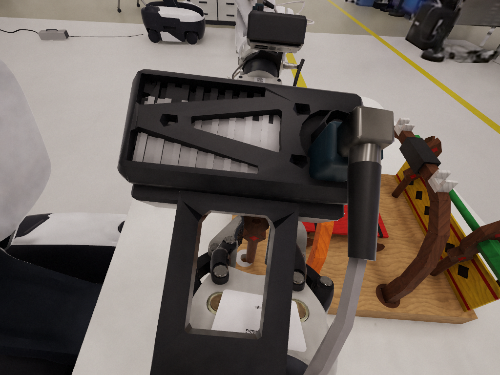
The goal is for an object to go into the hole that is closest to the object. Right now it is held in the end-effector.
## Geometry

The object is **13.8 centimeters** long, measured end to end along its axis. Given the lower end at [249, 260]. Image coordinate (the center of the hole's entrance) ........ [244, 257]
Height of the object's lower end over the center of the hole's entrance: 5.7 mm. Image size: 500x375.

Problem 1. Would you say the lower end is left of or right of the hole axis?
Right
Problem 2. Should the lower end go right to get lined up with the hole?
No
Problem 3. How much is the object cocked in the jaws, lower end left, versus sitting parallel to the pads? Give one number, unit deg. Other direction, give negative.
-0.7
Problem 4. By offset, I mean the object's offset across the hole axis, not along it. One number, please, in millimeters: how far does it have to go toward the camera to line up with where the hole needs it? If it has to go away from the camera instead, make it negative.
-5.0 mm
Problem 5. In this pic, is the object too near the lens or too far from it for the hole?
Too near
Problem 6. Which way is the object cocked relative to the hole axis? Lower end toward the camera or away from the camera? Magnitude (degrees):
Away, 5.1°
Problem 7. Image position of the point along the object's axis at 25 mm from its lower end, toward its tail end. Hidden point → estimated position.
[251, 252]
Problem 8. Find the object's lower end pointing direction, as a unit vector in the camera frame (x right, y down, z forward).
[-0.06, 0.61, 0.79]
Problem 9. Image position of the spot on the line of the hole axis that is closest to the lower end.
[245, 255]
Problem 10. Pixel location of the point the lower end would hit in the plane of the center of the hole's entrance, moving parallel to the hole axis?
[249, 262]
